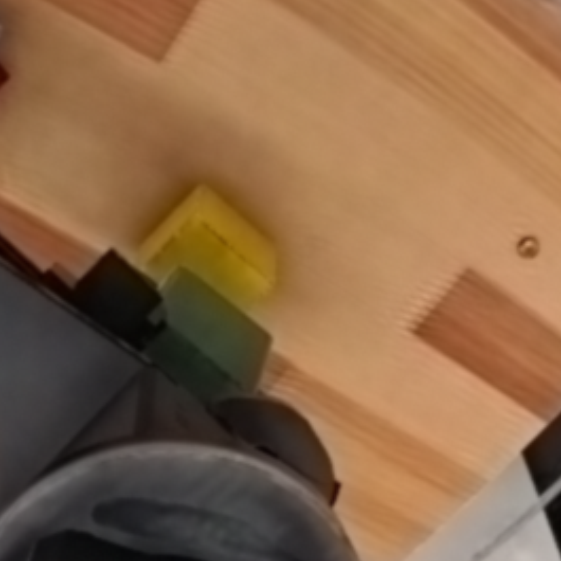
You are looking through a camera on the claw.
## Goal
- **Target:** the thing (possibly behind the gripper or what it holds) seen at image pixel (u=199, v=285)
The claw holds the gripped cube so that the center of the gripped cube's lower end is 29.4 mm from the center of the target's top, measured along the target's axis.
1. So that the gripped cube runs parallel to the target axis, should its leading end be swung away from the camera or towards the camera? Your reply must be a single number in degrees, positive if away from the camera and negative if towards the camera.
-2
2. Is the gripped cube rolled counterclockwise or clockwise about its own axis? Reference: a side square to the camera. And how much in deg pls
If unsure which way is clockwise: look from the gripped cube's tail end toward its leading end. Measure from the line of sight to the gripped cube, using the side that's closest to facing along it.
13 deg clockwise
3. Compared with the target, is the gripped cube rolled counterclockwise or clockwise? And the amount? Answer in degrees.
6 deg counterclockwise
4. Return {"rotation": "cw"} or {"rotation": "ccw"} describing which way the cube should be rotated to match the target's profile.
{"rotation": "cw"}
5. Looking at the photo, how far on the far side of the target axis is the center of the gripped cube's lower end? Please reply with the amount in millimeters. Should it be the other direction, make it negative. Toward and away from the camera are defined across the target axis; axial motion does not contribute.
-0.3
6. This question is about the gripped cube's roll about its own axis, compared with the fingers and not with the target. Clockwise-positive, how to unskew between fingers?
+5°
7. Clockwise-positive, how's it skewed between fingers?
-5°
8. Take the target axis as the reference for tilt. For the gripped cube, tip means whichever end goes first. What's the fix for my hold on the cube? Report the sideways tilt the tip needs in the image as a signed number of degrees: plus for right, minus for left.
-9°
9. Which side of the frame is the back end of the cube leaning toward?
Left
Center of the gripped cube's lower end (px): (191, 339)
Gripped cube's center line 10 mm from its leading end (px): (181, 359)
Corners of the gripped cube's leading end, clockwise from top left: (180, 258), (277, 336), (201, 413), (110, 343)
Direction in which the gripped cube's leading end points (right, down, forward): [0.24, -0.49, 0.84]
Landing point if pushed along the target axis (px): (200, 285)
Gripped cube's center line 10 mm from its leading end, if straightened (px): (187, 362)
